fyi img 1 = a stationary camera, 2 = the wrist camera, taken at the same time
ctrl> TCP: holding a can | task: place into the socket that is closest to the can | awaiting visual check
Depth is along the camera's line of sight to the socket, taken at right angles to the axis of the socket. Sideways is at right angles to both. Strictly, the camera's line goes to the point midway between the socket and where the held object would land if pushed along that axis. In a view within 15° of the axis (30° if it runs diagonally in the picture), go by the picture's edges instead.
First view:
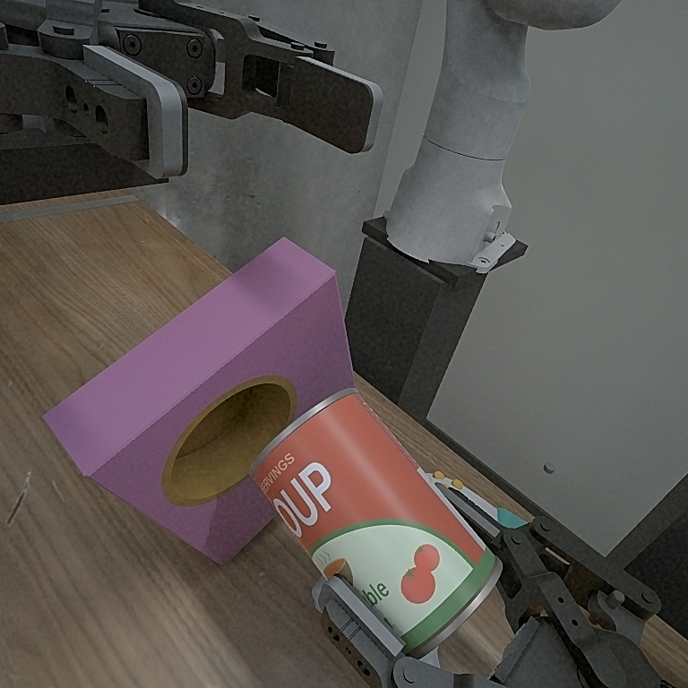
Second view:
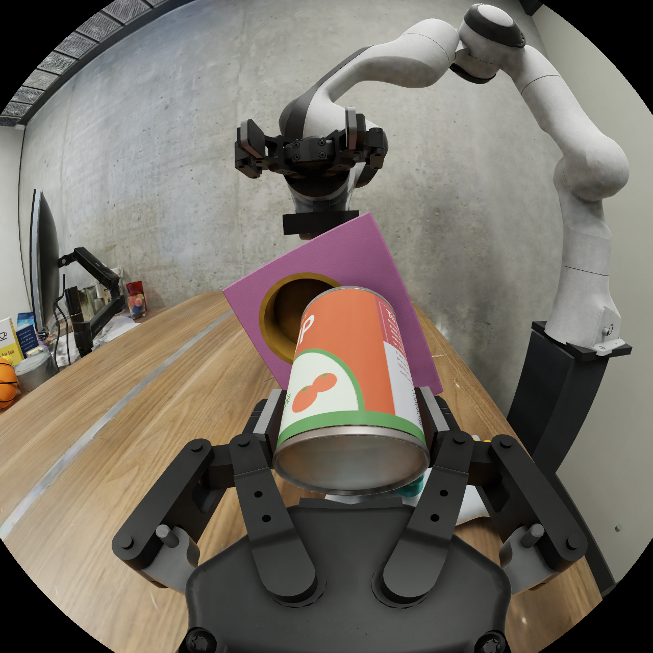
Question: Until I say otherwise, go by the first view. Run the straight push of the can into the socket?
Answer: No. Swing the can's rear end 8.3° toward the top of the picture and 13.8° toward the viewer, pivoting on its leading end. Move the can 26 mm toward the bottom of the picture and 16 mm toward the viewer. Then slide it straight in.
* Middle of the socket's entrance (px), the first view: [236, 442]
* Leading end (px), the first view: [304, 431]
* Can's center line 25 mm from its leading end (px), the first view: [336, 472]
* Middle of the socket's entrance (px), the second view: [307, 323]
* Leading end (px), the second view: [349, 328]
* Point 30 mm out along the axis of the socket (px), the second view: [301, 338]
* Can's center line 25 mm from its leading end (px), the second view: [349, 353]
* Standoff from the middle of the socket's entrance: 14 mm
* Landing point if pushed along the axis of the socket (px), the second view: [348, 321]
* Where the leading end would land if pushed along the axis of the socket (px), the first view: [285, 414]
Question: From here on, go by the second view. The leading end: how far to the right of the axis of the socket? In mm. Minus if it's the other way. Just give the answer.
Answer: 29
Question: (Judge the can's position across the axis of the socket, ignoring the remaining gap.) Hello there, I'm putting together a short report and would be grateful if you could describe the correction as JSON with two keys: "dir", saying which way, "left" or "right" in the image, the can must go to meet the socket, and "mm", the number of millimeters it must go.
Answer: {"dir": "left", "mm": 29}
